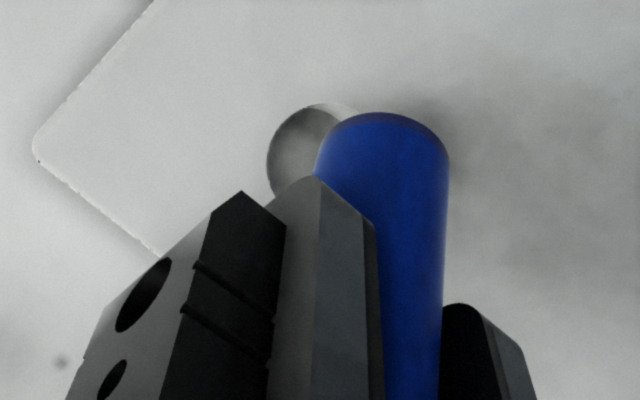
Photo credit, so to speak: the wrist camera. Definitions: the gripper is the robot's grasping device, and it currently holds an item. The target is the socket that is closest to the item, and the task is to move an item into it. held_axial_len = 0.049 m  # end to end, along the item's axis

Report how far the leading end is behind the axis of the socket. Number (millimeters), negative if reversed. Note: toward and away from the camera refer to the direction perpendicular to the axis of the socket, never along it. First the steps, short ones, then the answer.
Leading end at (383, 163), socket at (326, 164)
Gap along the axis ≈ 13.0 mm
Pushed straight in, it lands at (354, 159)
Its miss has a component of 26.3 px away from the viewer
Scale that way ≈ 6.83 px/mm
Offset = 26.3 / 6.83 = 3.9 mm
Answer: 3.9

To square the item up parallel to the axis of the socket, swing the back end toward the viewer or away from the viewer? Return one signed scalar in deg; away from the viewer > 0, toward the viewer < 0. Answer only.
19

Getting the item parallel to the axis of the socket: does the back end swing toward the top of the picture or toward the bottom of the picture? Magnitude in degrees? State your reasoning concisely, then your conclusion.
Leading end at (383, 163)
10 mm back along its center line: (373, 220)
If it were straight, that would be at (412, 167)
The difference has a component of 59.8 px toward the bottom of the picture
At about 9.04 px/mm, that's 59.8 / 9.04 = 6.6 mm
Its back end leans asin(6.6 / 10) = 41° that way, so its leading end points toward the top of the picture
Answer: up, 41°
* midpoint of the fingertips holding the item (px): (344, 360)
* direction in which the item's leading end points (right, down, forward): [0.17, -0.69, 0.71]
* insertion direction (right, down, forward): [-0.23, -0.10, 0.97]
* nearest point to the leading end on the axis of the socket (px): (352, 168)
